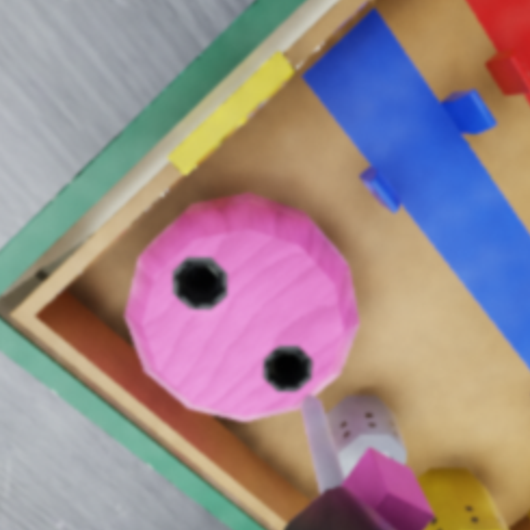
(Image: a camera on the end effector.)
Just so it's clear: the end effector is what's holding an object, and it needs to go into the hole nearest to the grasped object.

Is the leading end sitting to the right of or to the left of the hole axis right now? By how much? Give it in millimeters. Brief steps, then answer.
Leading end at (309, 397), hole at (288, 369)
Gap along the axis ≈ 8.3 mm
Pushed straight in, it lands at (305, 379)
Its miss has a component of 16.0 px to the right
Scale that way ≈ 4.95 px/mm
Offset = 16.0 / 4.95 = 3.2 mm
Final answer: 3.2 mm right
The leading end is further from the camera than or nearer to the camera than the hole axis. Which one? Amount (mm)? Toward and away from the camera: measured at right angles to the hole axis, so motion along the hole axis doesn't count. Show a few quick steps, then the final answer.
Leading end at (309, 397), hole at (288, 369)
Gap along the axis ≈ 8.3 mm
Pushed straight in, it lands at (305, 379)
Its miss has a component of 13.3 px further from the camera
Scale that way ≈ 4.48 px/mm
Offset = 13.3 / 4.48 = 3.0 mm
Final answer: 3.0 mm further
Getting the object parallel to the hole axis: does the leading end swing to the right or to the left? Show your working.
Leading end at (309, 397)
30 mm back along its center line: (332, 487)
If it were straight, that would be at (326, 491)
The difference has a component of 6.7 px to the right
At about 7.02 px/mm, that's 6.7 / 7.02 = 1.0 mm
Its tail end leans asin(1.0 / 30) = 2° that way, so its leading end points to the left
Final answer: Right
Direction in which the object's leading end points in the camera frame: [-0.19, -0.35, 0.92]
